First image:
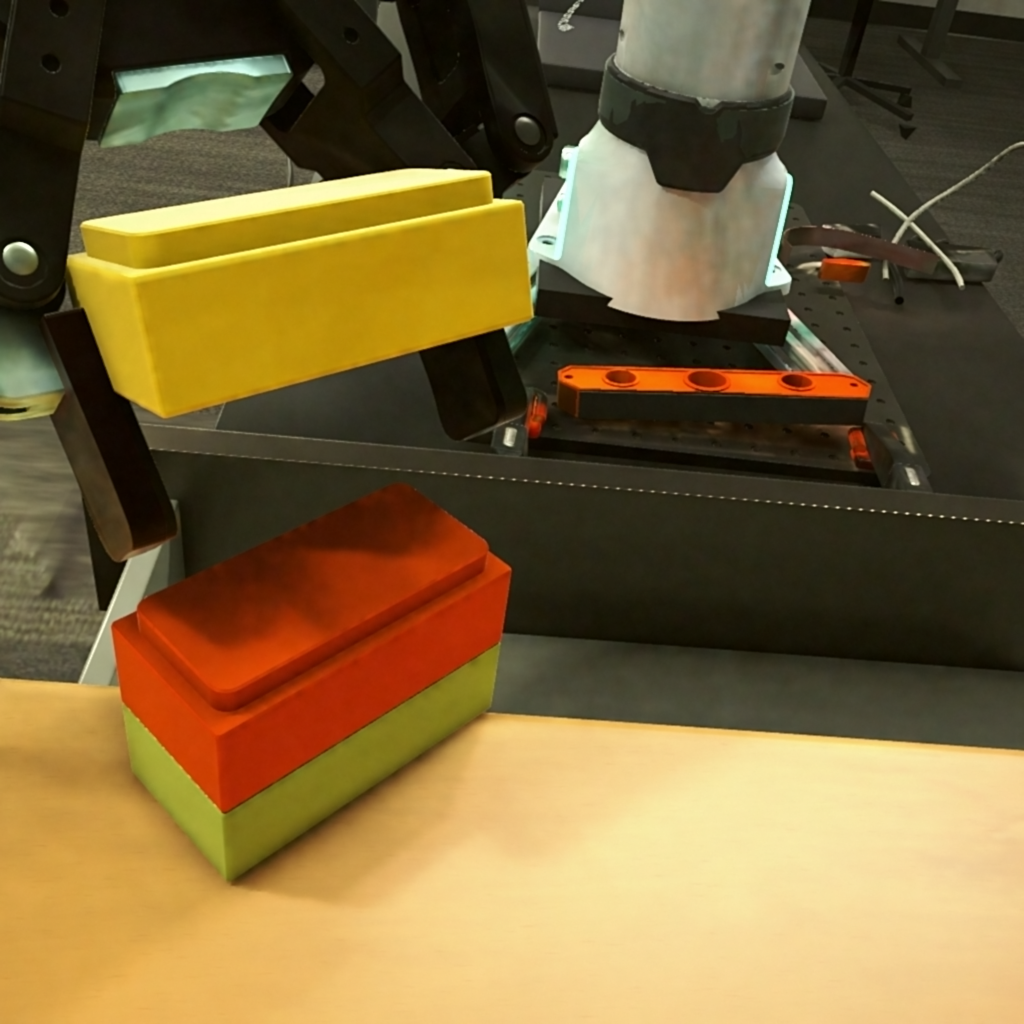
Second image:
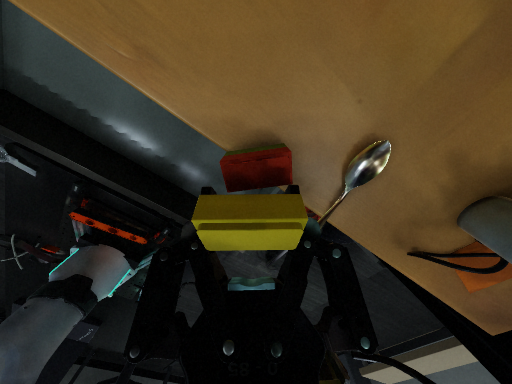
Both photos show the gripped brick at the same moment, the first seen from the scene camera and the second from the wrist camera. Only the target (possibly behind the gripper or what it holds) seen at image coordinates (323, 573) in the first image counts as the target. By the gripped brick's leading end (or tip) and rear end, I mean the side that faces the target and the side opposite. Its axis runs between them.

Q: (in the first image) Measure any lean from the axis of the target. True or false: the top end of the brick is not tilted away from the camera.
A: False
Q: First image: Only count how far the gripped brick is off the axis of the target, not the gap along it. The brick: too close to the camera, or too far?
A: Too far
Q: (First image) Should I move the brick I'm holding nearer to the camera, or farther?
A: I should move it nearer.
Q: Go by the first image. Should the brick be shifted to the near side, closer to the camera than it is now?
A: Yes
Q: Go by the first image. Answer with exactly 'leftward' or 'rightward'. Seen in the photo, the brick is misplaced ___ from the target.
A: leftward
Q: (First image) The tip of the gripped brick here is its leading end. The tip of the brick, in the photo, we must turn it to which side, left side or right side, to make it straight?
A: left
